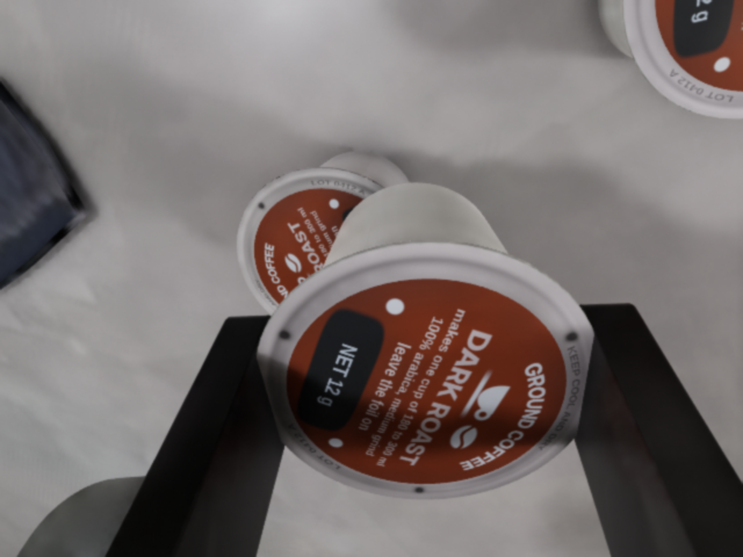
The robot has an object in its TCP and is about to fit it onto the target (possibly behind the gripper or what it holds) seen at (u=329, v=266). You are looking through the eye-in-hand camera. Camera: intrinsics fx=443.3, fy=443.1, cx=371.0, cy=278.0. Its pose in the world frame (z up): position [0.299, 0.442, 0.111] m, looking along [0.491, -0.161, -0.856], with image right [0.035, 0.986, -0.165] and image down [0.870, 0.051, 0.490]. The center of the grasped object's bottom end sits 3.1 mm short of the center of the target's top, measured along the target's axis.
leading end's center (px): (413, 257)
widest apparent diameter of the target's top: 172 px
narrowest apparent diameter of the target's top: 145 px
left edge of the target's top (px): (248, 237)
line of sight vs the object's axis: 28 deg
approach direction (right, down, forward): [0.16, -0.49, 0.86]
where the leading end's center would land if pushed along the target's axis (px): (414, 251)
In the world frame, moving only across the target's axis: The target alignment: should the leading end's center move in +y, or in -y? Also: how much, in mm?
21.7 mm -y
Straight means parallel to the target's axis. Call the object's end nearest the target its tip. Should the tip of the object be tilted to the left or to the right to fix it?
The tip should be tilted to the right.
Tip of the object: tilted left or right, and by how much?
Left by 7°
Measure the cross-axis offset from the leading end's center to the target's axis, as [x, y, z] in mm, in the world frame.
[5.3, -21.7, 0.0]
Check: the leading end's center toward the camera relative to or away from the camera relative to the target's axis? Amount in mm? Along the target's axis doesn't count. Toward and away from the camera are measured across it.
12.4 mm toward
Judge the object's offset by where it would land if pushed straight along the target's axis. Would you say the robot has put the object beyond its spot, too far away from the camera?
No
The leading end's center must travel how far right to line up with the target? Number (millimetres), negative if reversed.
-18.6
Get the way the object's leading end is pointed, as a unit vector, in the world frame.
[-0.01, -0.12, -0.99]
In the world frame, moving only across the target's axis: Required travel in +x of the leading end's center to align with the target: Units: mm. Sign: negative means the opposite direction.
5.3
